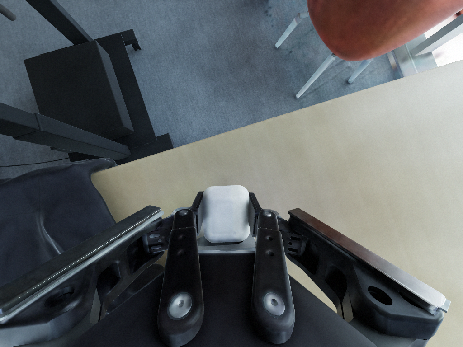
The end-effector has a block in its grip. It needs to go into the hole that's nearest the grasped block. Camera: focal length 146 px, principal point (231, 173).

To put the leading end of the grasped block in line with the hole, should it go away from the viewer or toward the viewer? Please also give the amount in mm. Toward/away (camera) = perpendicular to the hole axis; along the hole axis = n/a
Unclear from this view: probably between 3.0 mm toward and 8.0 mm away. I'd look again from closer, or from another side.
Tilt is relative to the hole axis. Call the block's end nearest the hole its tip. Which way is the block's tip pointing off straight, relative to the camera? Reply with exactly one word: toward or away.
away
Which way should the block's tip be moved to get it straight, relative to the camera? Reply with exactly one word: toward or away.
toward
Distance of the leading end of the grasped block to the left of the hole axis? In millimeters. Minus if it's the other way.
-6.5
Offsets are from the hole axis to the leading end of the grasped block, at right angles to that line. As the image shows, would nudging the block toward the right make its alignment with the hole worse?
Yes
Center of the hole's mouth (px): (220, 239)
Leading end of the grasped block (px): (227, 240)
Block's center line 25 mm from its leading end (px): (226, 214)
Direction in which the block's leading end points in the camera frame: [0.03, 1.00, 0.09]
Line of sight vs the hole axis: 69°
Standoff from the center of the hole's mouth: 1.1 mm
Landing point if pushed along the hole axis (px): (227, 241)
